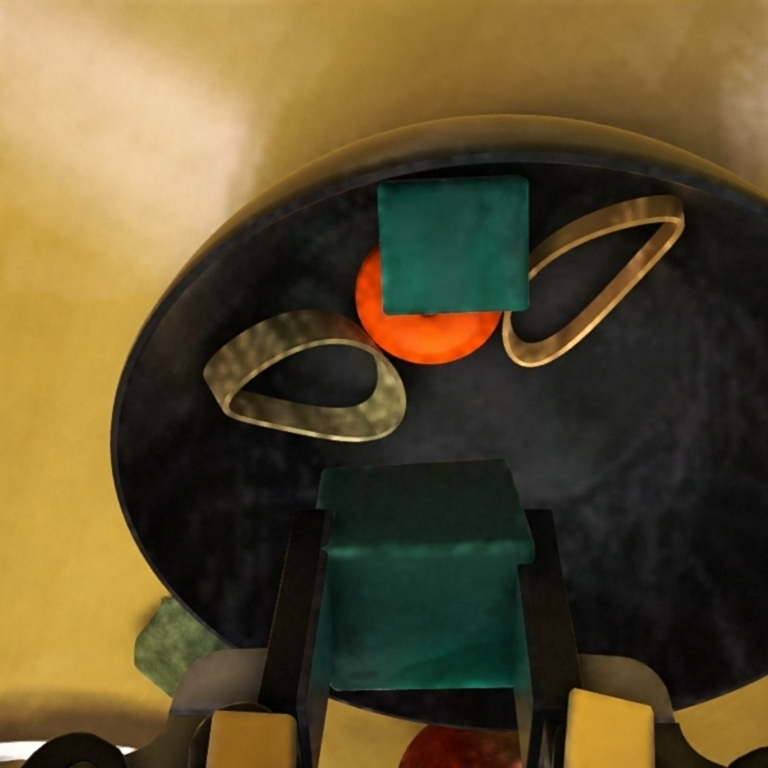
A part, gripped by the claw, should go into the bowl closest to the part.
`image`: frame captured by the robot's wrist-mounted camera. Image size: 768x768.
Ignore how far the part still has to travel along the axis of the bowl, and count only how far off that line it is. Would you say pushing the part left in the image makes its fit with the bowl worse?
Yes
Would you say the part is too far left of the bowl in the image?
Yes
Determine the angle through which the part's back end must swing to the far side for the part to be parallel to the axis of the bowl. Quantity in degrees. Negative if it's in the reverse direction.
13
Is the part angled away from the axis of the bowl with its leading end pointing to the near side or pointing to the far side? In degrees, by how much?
13 degrees to the far side
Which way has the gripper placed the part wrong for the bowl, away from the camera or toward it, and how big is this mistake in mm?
Toward the camera, 13 mm.
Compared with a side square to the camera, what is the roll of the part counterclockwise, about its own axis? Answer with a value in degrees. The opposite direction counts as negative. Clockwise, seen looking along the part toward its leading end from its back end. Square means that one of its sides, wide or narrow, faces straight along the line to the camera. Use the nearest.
10
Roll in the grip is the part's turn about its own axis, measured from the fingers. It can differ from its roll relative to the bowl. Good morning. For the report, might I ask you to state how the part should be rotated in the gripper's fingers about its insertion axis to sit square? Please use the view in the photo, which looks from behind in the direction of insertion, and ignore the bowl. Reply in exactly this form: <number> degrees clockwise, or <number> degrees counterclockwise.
5 degrees clockwise
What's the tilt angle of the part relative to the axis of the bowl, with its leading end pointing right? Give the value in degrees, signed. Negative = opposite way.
0
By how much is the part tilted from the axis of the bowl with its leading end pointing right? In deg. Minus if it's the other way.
0
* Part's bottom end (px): (419, 526)
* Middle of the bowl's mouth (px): (496, 525)
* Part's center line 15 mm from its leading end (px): (415, 574)
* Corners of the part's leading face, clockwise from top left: (318, 465), (508, 455), (516, 583), (339, 590)
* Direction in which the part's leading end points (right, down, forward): [0.09, -0.42, 0.90]
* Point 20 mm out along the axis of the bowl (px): (498, 601)
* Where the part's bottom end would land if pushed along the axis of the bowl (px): (422, 481)
